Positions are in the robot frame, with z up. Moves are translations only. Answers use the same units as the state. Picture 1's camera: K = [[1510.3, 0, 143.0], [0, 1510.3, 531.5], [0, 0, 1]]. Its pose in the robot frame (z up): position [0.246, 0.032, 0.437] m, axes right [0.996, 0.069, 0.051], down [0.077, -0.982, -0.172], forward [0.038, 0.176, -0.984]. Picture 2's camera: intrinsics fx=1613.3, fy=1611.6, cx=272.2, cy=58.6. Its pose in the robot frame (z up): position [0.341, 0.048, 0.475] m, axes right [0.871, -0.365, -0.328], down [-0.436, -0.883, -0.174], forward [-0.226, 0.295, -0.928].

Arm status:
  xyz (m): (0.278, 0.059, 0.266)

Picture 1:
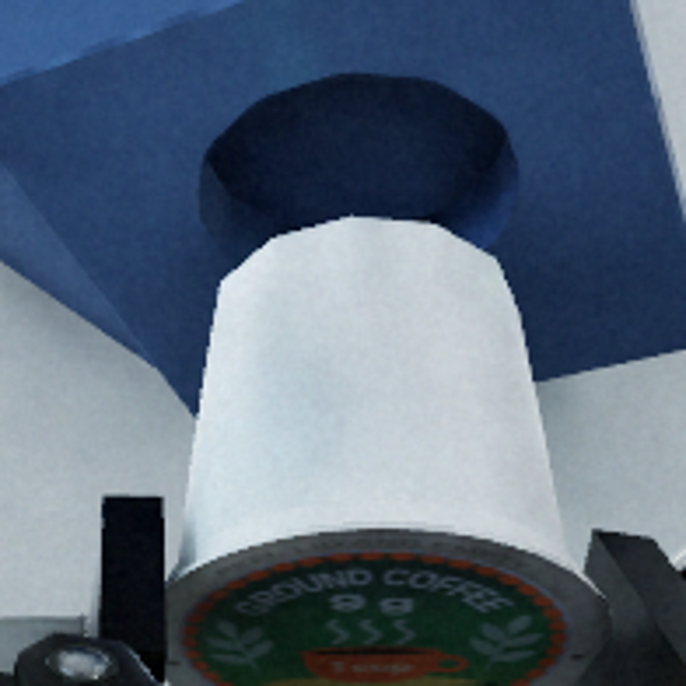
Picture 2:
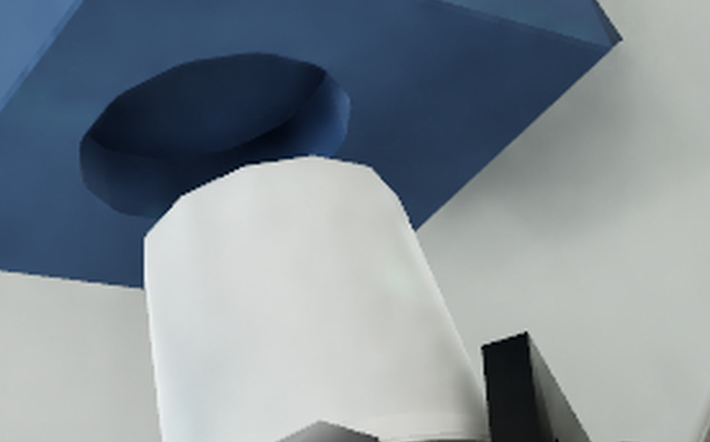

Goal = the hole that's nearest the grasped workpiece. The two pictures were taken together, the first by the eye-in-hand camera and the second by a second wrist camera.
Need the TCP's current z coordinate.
0.266 m
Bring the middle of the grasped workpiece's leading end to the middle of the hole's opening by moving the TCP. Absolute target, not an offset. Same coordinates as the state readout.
(0.276, 0.073, 0.268)
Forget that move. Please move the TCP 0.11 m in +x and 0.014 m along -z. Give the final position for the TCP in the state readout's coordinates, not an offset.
(0.388, 0.059, 0.252)
